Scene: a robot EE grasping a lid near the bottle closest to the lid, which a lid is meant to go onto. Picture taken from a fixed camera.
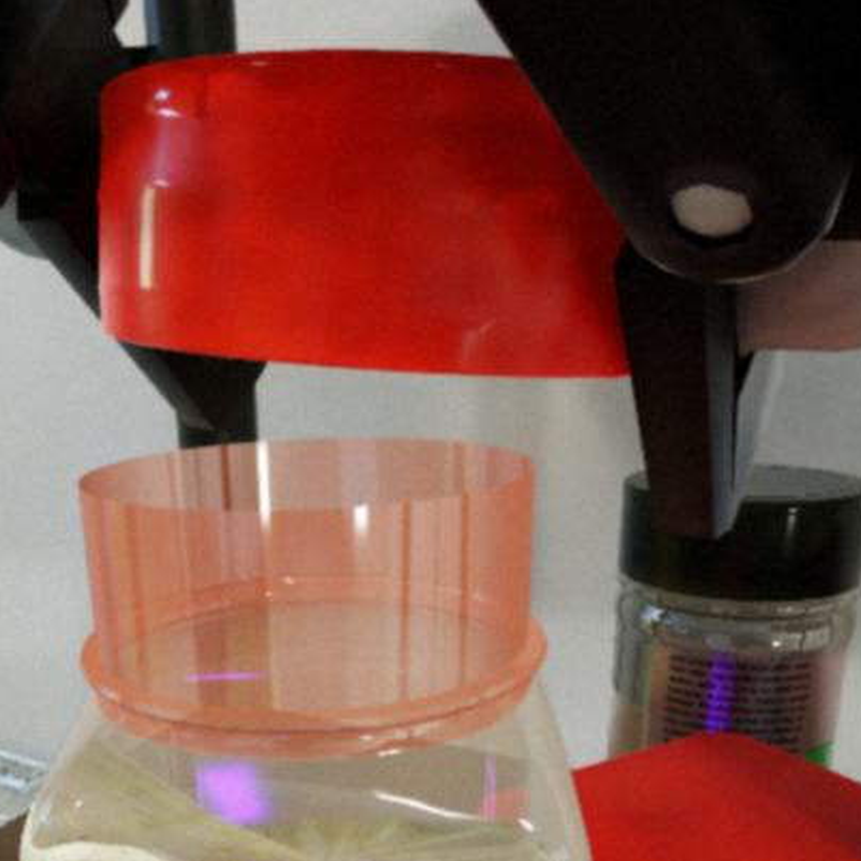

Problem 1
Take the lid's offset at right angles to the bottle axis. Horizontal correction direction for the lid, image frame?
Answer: left

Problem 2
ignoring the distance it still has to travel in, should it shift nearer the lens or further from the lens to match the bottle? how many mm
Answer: further from the lens, 5.7 mm

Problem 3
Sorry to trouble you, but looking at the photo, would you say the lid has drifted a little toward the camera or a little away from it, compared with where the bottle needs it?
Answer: toward

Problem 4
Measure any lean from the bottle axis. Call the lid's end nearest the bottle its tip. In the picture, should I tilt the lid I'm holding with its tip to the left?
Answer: No

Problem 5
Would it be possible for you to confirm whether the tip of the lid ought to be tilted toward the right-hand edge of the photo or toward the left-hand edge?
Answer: It ought to be tilted toward the right-hand edge.

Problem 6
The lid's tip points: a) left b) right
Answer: a

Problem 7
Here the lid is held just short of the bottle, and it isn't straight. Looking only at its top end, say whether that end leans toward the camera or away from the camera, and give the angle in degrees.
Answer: Toward the camera, 2°
